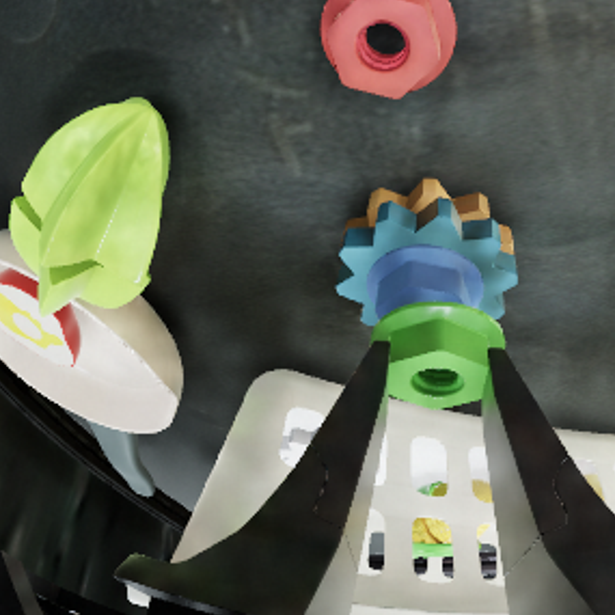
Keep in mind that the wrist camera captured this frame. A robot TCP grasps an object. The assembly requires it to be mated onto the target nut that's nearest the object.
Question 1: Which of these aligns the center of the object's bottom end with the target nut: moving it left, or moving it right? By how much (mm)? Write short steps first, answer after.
Leading end at (437, 343), target nut at (423, 319)
Gap along the axis ≈ 10.4 mm
Pushed straight on, it lands at (438, 312)
Its miss has a component of 14.6 px right
Scale that way ≈ 3.71 px/mm
Offset = 14.6 / 3.71 = 3.9 mm
Answer: Left, 3.9 mm
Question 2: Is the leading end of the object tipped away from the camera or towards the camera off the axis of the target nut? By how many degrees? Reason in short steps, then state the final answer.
If it were straight, the object would be seen about 53° from end-on
It's seen about 53° from end-on
Its rear end leans 53 - 53 = 0°
Answer: 0 degrees
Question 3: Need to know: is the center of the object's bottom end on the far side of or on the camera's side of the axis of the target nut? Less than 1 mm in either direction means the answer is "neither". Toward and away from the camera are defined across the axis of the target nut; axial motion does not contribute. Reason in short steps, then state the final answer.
Leading end at (437, 343), target nut at (423, 319)
Gap along the axis ≈ 10.4 mm
Pushed straight on, it lands at (438, 312)
Its miss has a component of 6.9 px towards the camera
Scale that way ≈ 2.35 px/mm
Offset = 6.9 / 2.35 = 2.9 mm
Answer: Camera's side
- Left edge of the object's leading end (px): (370, 340)
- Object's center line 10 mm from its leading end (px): (437, 375)
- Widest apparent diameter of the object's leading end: 134 px
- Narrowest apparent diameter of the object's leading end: 79 px
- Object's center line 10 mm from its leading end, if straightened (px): (437, 375)
